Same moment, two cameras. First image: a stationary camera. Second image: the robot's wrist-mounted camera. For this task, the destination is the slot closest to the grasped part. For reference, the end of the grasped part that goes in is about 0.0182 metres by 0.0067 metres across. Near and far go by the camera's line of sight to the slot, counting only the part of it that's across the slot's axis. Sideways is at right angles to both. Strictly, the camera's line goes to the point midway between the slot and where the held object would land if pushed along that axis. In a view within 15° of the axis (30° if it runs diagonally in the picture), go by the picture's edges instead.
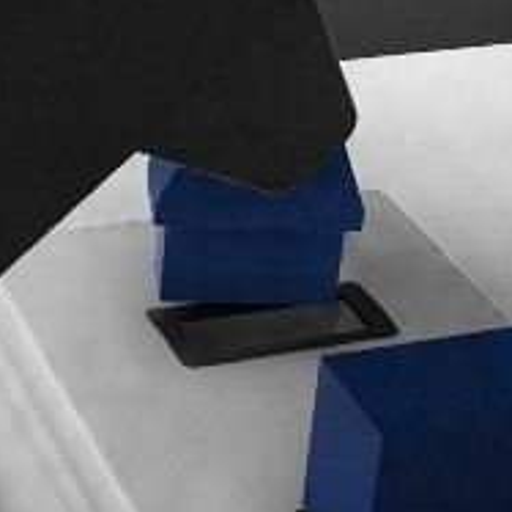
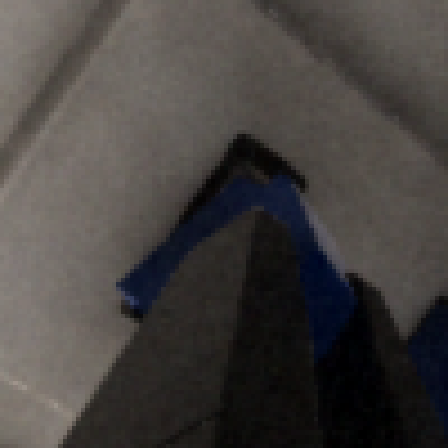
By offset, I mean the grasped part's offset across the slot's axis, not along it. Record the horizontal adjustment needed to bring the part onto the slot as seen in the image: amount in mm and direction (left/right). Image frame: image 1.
3.6 mm right
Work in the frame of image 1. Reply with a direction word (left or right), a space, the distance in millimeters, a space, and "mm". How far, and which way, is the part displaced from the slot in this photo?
left 3.6 mm
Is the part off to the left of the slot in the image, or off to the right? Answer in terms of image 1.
It's off to the left.
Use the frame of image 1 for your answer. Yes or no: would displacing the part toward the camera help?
Yes
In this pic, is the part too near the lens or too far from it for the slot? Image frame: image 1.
Too far
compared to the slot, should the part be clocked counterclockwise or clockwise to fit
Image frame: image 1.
counterclockwise
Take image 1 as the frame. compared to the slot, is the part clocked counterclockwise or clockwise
clockwise
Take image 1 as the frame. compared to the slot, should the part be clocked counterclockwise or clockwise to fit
counterclockwise
